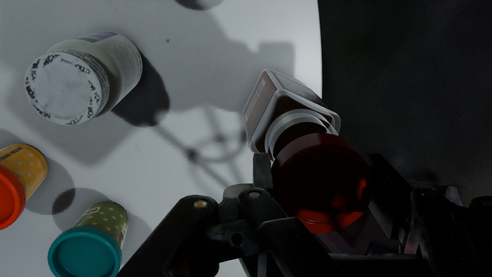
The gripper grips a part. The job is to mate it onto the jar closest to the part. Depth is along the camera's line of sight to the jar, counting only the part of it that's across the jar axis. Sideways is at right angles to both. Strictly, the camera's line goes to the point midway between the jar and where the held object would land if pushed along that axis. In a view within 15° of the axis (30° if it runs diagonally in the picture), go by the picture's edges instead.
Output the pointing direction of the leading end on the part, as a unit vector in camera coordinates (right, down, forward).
[-0.01, -0.37, 0.93]
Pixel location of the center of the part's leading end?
(317, 177)
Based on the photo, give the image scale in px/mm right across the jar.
2.0
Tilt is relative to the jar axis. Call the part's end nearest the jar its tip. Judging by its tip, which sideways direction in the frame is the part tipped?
Right
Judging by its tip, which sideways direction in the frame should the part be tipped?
Left
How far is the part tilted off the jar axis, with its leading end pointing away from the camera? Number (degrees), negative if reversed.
0
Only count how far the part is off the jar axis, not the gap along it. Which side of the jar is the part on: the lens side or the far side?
the far side
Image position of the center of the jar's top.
(304, 152)
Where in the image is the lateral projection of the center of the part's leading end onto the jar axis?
(314, 169)
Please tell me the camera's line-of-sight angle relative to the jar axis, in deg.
26
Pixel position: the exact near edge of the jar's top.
(287, 121)
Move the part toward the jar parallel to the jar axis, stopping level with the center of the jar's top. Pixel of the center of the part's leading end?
(307, 159)
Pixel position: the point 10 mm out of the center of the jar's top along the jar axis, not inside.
(309, 160)
